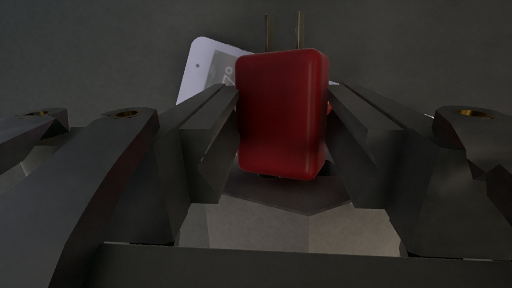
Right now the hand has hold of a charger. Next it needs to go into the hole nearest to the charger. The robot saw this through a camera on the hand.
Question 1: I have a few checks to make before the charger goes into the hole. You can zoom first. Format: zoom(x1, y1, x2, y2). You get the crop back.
zoom(150, 0, 410, 260)
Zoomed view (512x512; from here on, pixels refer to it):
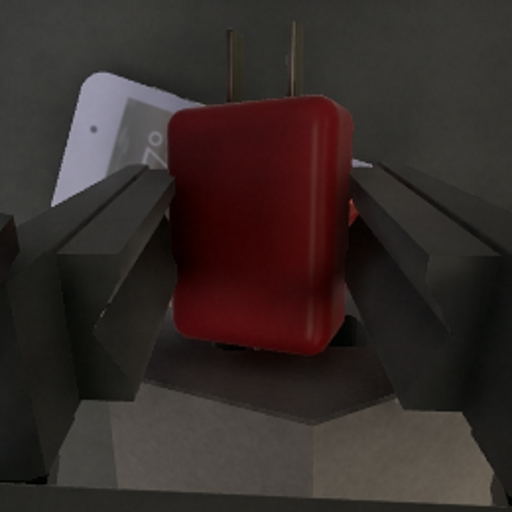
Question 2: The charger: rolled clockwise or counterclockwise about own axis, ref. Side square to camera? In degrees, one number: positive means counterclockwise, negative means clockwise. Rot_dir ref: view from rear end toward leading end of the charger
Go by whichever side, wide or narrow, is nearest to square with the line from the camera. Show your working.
Across its leading end, its midline runs from (193, 326) to (332, 345)
Square to the camera, that would run from (185, 334) to (333, 335)
So it's rolled about 22° clockwise
Answer: -22
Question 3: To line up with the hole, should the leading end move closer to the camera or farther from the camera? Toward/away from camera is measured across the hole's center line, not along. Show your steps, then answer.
Leading end at (258, 335), hole at (287, 330)
Gap along the axis ≈ 3.5 mm
Pushed straight in, it lands at (258, 349)
Its miss has a component of 19.0 px closer to the camera
Scale that way ≈ 1.39 px/mm
Offset = 19.0 / 1.39 = 13.7 mm
Answer: farther
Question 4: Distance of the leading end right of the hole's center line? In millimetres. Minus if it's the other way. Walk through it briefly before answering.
Leading end at (258, 335), hole at (287, 330)
Gap along the axis ≈ 3.5 mm
Pushed straight in, it lands at (258, 349)
Its miss has a component of 29.0 px left
Scale that way ≈ 4.18 px/mm
Offset = 29.0 / 4.18 = 6.9 mm
Answer: -6.9
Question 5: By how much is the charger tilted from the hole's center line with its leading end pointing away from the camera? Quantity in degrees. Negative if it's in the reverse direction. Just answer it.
0
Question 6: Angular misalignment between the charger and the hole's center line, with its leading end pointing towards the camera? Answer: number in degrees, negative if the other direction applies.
0
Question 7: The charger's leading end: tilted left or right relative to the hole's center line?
left
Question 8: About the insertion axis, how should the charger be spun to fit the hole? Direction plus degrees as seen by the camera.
CCW 24°
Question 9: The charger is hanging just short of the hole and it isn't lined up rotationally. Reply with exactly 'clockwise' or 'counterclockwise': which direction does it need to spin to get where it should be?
counterclockwise
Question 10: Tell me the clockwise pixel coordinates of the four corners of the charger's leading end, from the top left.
(171, 339), (213, 314), (343, 330), (319, 362)
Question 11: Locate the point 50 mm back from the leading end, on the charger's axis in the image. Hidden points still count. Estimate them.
(257, 101)
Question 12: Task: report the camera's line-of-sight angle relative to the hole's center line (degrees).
72°
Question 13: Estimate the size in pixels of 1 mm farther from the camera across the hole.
1.2
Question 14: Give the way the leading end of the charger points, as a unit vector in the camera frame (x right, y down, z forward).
[0.03, 0.98, 0.22]
